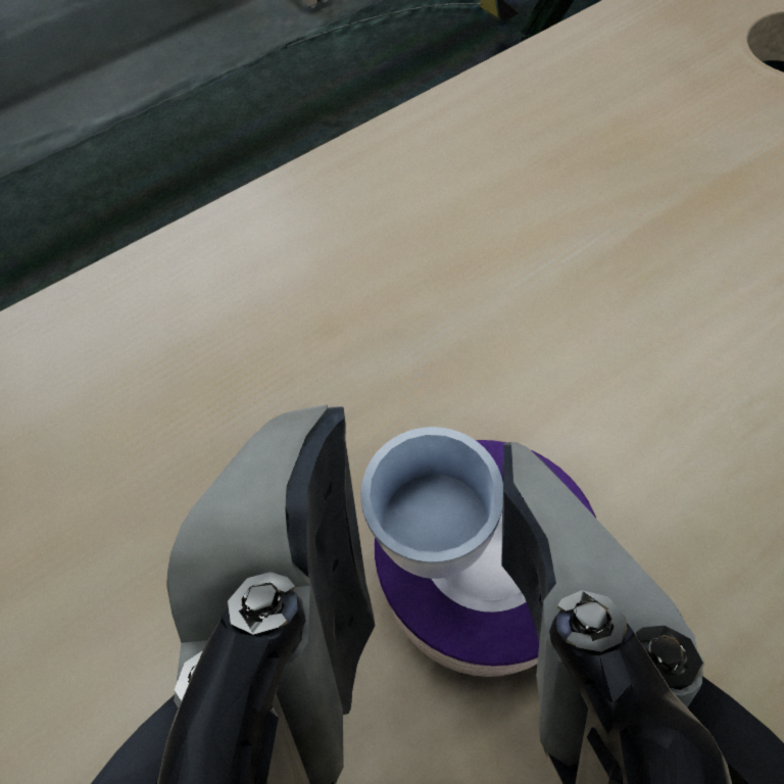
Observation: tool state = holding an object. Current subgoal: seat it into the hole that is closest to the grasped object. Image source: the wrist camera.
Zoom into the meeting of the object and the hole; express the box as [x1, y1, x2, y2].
[250, 430, 590, 770]
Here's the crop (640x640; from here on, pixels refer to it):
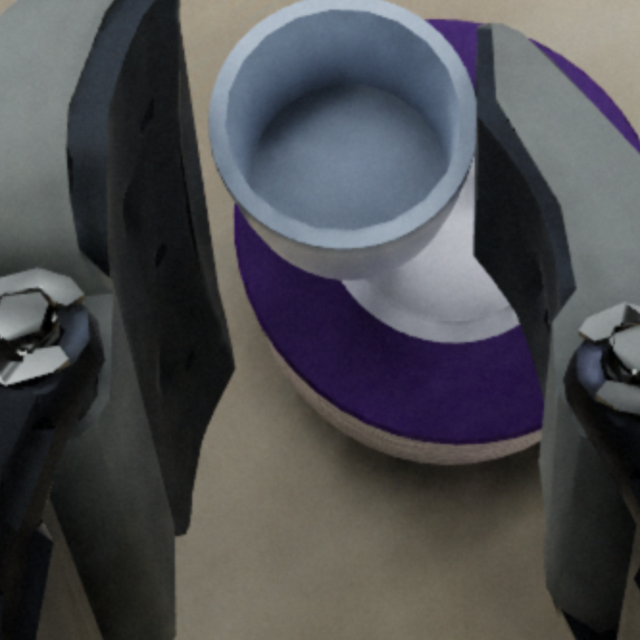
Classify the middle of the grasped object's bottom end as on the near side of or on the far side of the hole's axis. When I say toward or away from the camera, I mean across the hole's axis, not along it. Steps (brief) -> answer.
Lower end at (347, 181), hole at (446, 212)
Gap along the axis ≈ 15.5 mm
Pushed straight in, it lands at (350, 215)
Its miss has a component of 11.2 px to the near side
Scale that way ≈ 7.29 px/mm
Offset = 11.2 / 7.29 = 1.5 mm
=> near side
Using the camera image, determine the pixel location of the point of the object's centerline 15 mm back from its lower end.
(344, 139)
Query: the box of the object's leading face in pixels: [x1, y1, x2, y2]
[248, 88, 448, 283]
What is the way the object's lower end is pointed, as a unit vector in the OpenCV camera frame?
[0.09, 0.50, 0.86]
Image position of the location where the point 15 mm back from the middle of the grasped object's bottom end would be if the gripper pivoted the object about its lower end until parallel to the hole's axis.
(344, 142)
